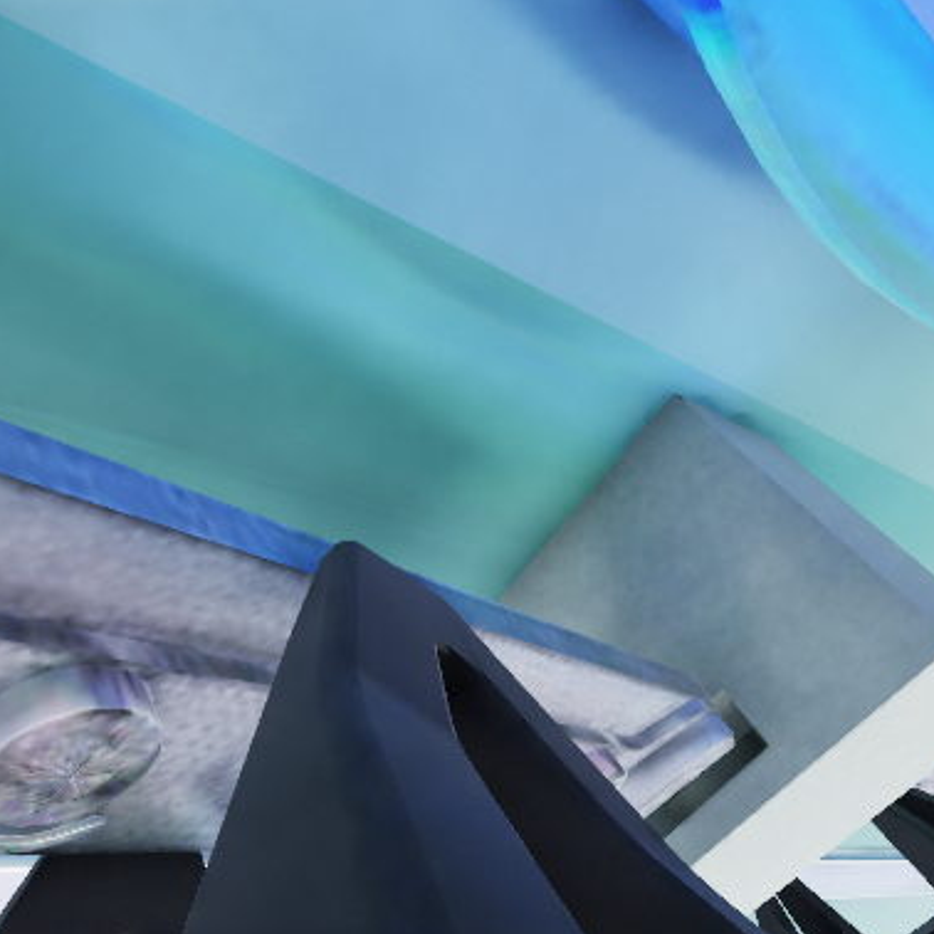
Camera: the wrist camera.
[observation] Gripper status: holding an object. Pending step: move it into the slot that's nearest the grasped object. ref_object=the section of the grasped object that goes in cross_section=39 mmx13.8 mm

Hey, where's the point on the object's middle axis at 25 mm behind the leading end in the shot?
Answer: (581, 763)
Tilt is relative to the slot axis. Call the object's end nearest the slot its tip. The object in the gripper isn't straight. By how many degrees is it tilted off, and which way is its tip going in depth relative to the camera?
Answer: 14°, tip away from the camera
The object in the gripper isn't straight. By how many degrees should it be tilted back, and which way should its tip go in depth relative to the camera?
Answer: 14°, tip toward the camera
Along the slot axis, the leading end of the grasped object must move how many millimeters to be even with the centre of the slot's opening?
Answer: 29.8 mm
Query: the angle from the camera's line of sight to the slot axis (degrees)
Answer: 33
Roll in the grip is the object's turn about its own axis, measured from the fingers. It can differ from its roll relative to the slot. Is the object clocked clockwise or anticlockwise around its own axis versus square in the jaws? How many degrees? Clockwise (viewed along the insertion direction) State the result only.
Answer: 3° anticlockwise
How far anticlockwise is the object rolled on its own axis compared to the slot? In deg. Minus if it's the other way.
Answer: 1
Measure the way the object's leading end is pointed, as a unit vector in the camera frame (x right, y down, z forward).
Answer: [0.65, 0.30, 0.70]
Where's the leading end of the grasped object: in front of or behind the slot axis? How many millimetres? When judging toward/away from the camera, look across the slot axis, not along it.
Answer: 10.6 mm in front
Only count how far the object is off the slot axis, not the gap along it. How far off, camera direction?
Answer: 10.6 mm too close to the camera.
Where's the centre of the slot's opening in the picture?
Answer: (681, 775)
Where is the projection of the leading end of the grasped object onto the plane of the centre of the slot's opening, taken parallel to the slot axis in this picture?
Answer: (727, 779)
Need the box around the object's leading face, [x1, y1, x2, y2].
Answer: [548, 675, 733, 852]
